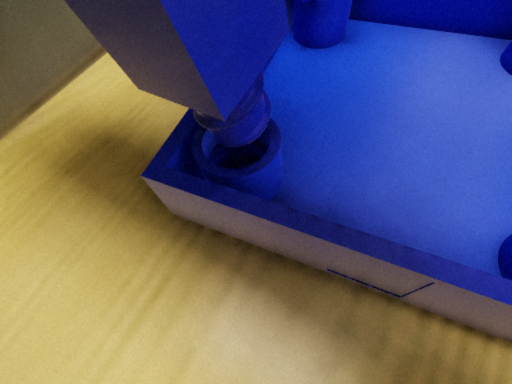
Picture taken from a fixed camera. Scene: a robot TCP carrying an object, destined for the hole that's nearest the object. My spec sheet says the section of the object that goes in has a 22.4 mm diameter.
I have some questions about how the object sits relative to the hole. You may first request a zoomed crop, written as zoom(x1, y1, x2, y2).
zoom(100, 0, 360, 260)
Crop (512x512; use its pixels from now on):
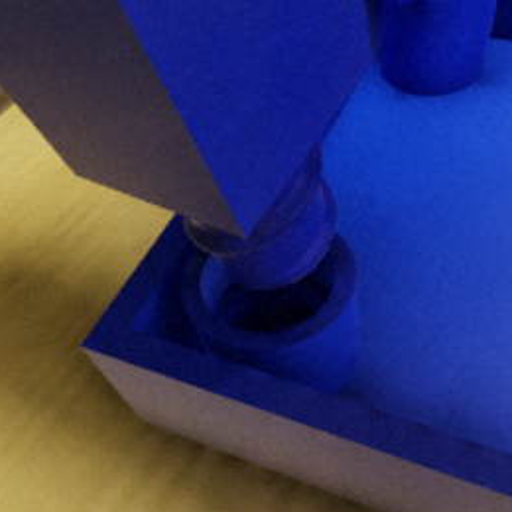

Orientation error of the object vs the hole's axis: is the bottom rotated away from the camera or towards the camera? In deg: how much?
away, 3°

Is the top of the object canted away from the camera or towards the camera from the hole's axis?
towards

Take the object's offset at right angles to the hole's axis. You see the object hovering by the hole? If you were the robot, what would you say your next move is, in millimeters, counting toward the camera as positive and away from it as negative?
+2 mm

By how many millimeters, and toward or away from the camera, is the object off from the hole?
2 mm away from the camera.

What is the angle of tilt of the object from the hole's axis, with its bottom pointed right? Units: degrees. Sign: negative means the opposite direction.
10

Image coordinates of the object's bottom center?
(275, 242)

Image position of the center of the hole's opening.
(267, 275)

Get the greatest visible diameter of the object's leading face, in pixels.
118 px

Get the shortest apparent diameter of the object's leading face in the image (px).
92 px

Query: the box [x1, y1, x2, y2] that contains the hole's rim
[200, 225, 335, 332]

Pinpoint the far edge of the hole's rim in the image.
(257, 227)

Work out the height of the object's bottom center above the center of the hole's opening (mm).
6 mm

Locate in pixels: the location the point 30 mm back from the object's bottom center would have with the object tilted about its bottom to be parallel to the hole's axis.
(240, 67)

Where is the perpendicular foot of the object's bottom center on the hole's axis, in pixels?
(262, 251)

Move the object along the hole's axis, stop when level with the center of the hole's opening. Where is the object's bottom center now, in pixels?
(280, 266)

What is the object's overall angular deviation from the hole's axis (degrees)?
10°
